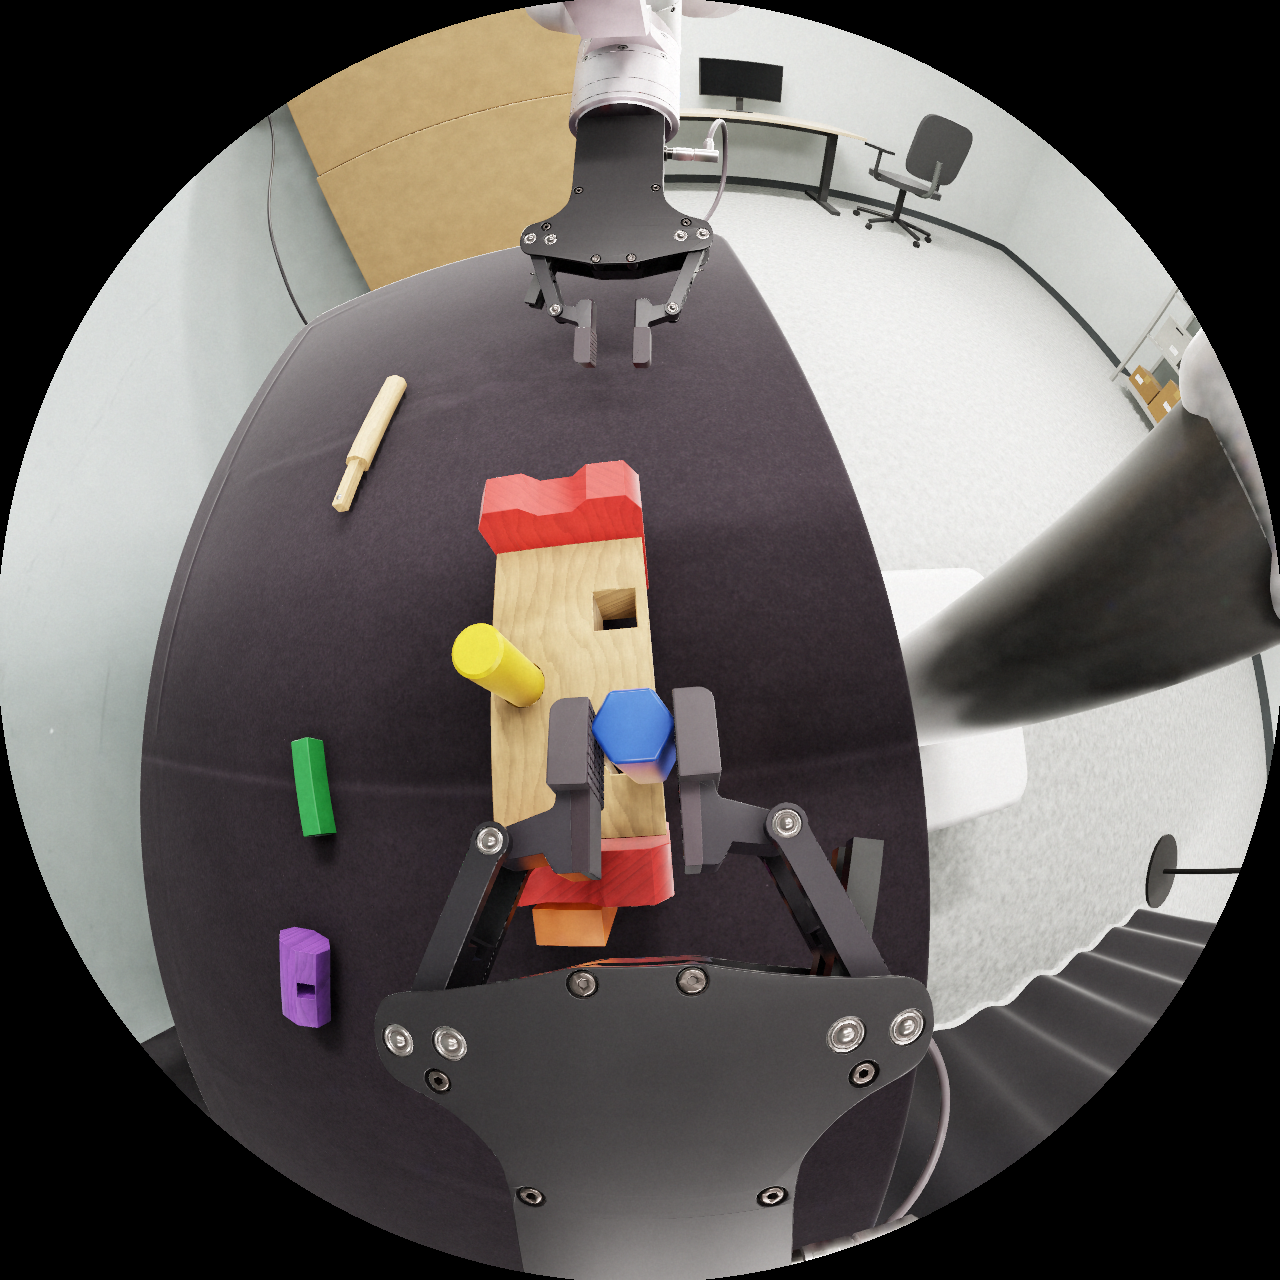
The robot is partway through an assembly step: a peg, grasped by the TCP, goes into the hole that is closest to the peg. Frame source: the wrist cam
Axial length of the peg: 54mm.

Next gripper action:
Swing the peg's rear end 4 degrees down in the image, pivoting on its leading end. Shift the peg 0.0086 m left and 0.0036 m up in the image. Then guide it straight in.
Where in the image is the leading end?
[649, 759]
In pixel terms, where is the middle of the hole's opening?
[623, 750]
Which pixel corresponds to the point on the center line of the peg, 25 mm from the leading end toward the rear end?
[643, 747]
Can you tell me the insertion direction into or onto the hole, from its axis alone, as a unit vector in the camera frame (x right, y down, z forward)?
[0.05, 0.32, 0.95]
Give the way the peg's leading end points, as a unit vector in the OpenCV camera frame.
[0.08, 0.39, 0.92]
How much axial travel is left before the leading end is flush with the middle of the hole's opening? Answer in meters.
Hard to tell from nearly end-on: probably 0.0000 to 0.0090 m. A side view would settle it.
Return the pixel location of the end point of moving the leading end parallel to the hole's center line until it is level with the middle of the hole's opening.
[650, 760]
